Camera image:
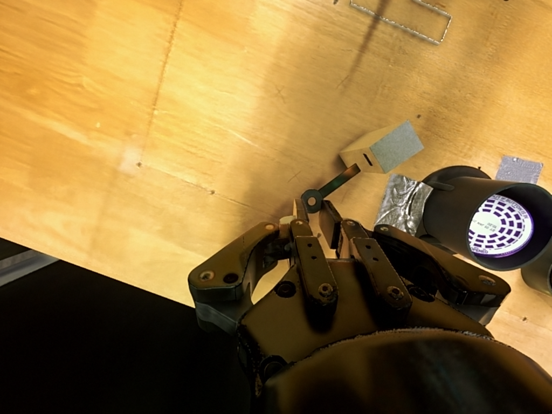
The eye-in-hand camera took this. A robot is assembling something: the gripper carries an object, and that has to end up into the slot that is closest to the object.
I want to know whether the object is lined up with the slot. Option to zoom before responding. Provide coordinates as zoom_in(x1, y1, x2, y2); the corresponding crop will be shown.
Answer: zoom_in(310, 120, 410, 220)
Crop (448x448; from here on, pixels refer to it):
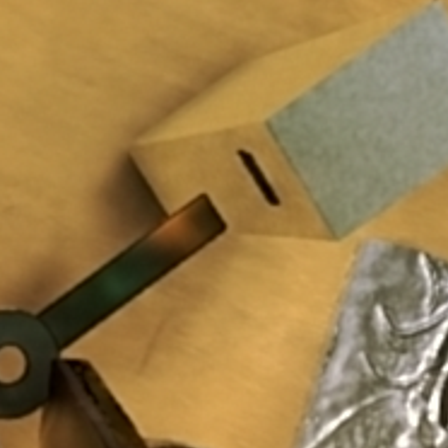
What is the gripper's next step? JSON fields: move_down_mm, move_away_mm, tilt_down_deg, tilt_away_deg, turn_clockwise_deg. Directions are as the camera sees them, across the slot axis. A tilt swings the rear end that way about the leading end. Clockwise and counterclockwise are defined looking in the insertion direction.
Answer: {"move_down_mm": -0.4, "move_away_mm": 9.8, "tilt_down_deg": -2, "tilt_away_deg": 2, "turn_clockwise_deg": 2}
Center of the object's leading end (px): [217, 209]
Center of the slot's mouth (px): [259, 177]
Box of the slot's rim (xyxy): [237, 149, 280, 205]
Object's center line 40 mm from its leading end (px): [33, 347]
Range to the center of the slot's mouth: 19.6 cm
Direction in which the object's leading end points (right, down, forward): [0.80, -0.60, -0.07]
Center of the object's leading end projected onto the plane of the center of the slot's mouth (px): [277, 167]
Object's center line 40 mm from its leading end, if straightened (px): [27, 341]
